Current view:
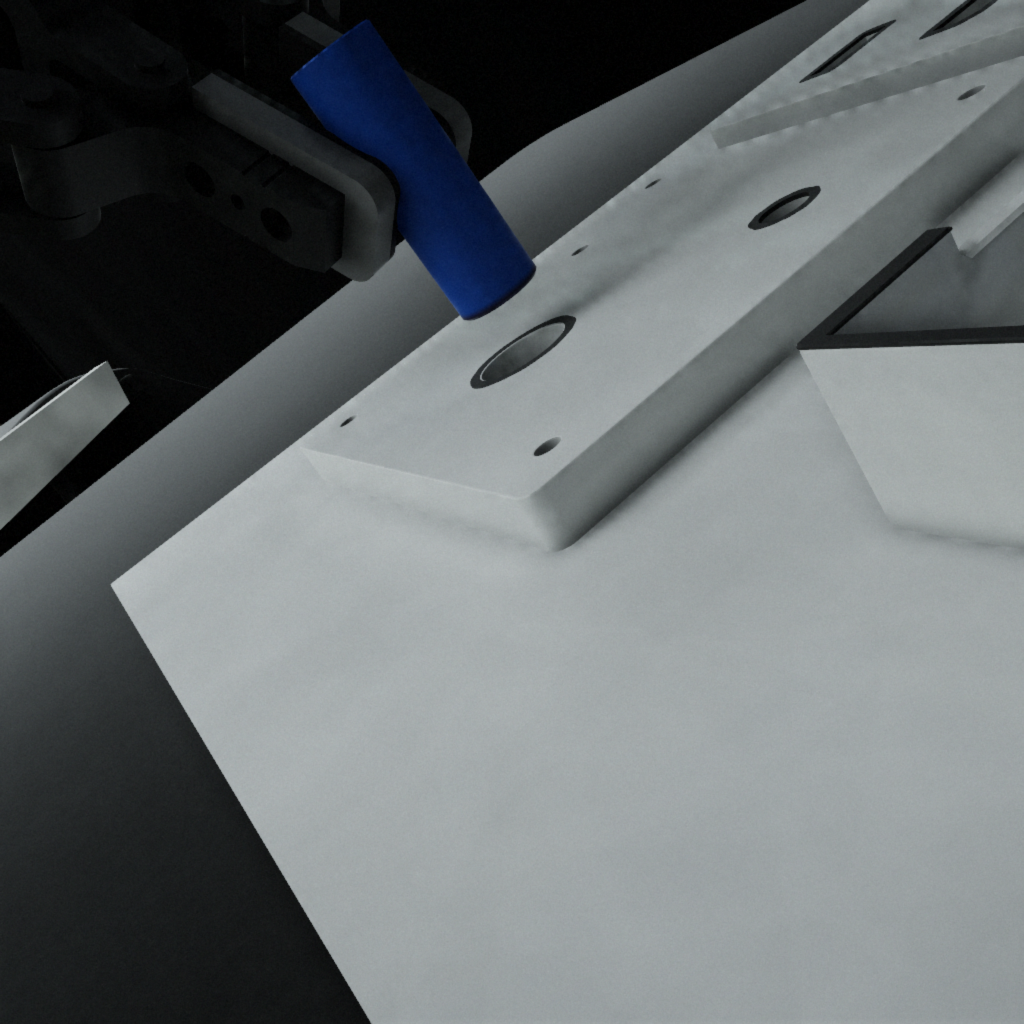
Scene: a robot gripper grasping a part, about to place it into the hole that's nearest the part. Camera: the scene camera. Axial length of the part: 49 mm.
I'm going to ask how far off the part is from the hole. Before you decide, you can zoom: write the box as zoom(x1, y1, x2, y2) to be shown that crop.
zoom(210, 0, 810, 600)
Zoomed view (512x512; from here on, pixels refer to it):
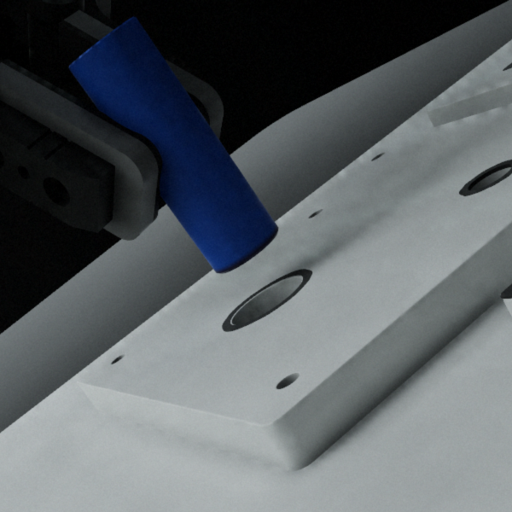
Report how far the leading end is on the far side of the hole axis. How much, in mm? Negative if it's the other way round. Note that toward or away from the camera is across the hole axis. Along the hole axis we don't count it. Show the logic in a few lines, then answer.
Leading end at (248, 251), hole at (266, 299)
Gap along the axis ≈ 9.0 mm
Pushed straight in, it lands at (270, 287)
Its miss has a component of 8.2 px to the far side
Scale that way ≈ 1.13 px/mm
Offset = 8.2 / 1.13 = 7.3 mm
=> 7.3
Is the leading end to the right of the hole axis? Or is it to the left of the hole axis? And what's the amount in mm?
2.2 mm right
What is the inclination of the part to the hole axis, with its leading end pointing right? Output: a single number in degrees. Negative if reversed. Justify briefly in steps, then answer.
Leading end at (248, 251)
30 mm back along its center line: (161, 127)
If it were straight, that would be at (167, 123)
The difference has a component of 7.3 px left
At about 5.09 px/mm, that's 7.3 / 5.09 = 1.4 mm
Its rear end leans asin(1.4 / 30) = 3° that way, so its leading end points right
=> 3
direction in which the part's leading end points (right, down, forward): [0.57, 0.74, 0.36]
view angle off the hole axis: 76 deg
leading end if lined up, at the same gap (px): (242, 263)
